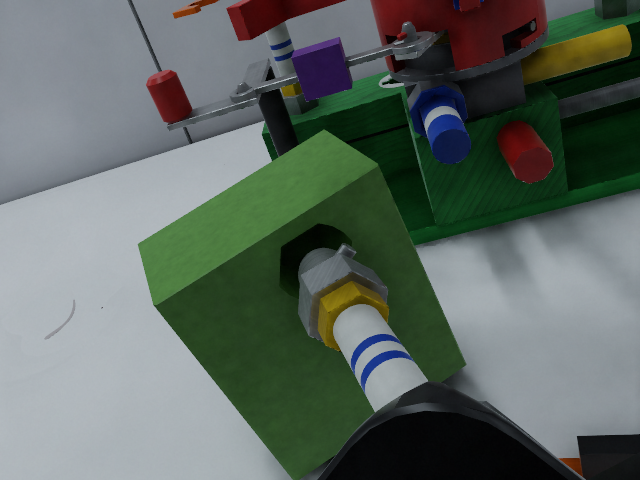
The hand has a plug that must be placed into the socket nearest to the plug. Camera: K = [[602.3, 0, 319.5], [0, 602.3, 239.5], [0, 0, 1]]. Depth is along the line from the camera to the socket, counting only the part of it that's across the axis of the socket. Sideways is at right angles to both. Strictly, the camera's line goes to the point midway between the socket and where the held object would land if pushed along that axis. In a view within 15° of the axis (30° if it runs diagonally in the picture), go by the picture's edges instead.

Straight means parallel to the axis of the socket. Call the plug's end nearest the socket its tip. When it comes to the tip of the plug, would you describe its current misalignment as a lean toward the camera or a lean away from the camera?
Away

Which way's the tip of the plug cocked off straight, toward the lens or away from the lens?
Away

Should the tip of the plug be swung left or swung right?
It should be swung left.
